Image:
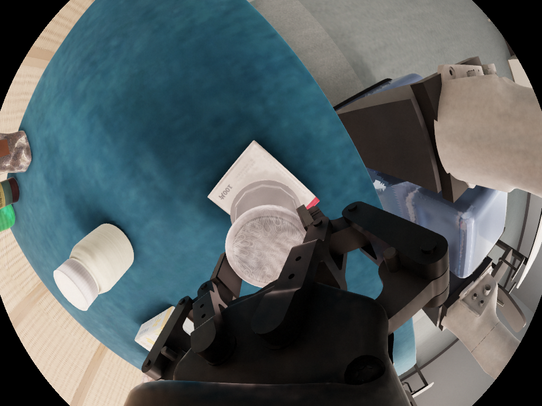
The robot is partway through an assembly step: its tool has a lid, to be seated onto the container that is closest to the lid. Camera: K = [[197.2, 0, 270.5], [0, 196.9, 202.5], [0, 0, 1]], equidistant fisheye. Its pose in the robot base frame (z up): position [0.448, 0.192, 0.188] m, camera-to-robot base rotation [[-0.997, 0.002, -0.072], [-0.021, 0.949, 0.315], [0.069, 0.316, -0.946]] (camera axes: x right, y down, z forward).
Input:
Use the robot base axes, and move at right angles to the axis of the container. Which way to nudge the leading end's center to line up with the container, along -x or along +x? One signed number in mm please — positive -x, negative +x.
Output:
-1
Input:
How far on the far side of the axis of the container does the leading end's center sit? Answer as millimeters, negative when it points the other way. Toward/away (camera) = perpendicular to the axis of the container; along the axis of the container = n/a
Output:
+11
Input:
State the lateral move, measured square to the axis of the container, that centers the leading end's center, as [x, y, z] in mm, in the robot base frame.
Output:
[1.1, -11.0, 0.0]
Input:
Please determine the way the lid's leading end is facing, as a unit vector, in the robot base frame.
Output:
[-0.13, 0.14, -0.98]
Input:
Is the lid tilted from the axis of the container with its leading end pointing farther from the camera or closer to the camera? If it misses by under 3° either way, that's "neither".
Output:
Farther
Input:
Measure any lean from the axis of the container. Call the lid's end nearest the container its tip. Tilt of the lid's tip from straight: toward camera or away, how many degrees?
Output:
Away, 9°
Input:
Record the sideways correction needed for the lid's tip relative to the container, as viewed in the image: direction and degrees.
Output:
Left, 6°
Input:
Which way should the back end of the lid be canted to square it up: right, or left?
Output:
It should be canted right.
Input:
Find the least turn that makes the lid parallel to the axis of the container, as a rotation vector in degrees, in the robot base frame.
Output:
[-8, -7, 0]
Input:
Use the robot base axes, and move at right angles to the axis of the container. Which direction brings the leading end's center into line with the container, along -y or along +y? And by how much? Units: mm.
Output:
-y, 11 mm
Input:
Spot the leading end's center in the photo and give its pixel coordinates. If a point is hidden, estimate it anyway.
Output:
(269, 246)
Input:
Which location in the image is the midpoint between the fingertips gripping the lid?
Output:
(268, 241)
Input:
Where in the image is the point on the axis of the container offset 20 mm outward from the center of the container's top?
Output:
(268, 230)
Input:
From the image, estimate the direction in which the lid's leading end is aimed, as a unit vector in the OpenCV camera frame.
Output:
[0.05, -0.18, 0.98]
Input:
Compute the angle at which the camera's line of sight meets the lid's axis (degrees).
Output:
23°
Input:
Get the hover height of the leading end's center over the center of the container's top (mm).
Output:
25 mm
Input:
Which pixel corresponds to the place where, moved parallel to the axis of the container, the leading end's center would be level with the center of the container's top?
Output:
(268, 231)
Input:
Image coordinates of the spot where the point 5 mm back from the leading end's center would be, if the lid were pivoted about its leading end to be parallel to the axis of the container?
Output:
(270, 250)
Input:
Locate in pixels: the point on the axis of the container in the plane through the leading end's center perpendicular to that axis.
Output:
(268, 233)
